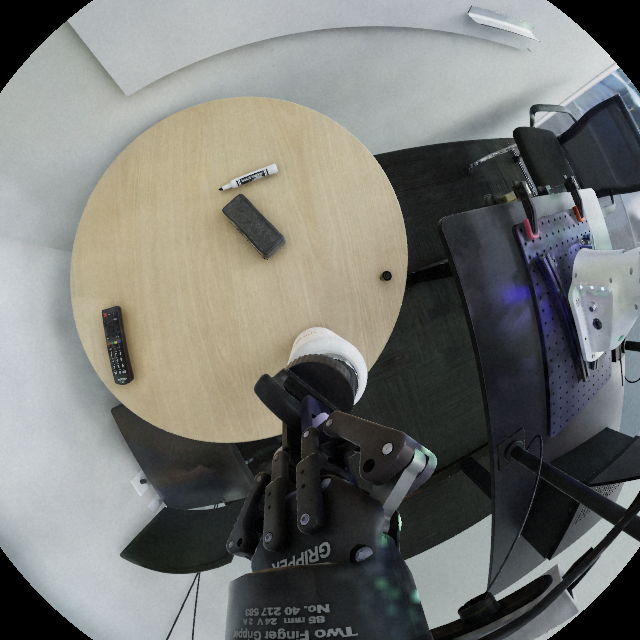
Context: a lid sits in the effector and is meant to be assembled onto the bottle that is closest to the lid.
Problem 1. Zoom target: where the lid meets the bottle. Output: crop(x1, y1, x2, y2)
crop(250, 300, 390, 440)
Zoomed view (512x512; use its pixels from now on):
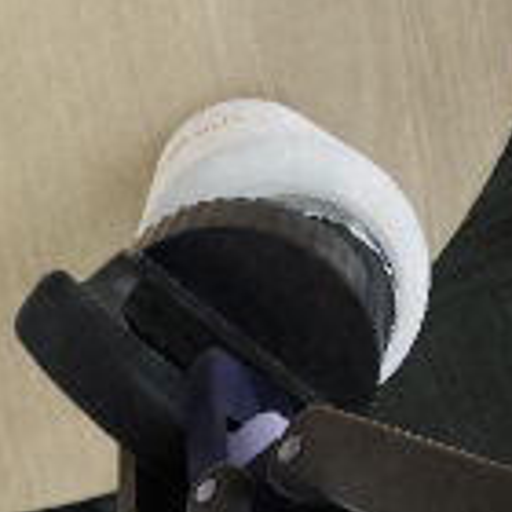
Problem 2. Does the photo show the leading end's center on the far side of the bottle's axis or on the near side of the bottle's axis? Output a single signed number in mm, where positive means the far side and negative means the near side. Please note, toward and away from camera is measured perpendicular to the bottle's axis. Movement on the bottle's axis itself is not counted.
-5.8
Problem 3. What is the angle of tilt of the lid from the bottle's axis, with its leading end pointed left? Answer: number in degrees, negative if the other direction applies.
-11
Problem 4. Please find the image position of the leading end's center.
(243, 325)
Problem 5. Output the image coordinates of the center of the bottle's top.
(293, 315)
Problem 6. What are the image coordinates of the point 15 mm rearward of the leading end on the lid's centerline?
(236, 353)
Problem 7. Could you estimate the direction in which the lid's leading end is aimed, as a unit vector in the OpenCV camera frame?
[0.10, -0.19, 0.98]
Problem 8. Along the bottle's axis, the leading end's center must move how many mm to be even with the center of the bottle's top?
Unclear at this size: roughly 0 to 20 mm. A closer look would help.
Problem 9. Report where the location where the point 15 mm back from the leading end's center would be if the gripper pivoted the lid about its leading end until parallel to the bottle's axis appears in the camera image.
(246, 343)
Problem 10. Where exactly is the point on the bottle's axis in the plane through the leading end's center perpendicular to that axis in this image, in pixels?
(299, 332)
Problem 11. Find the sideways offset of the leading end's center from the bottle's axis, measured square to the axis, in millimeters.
14.3 mm
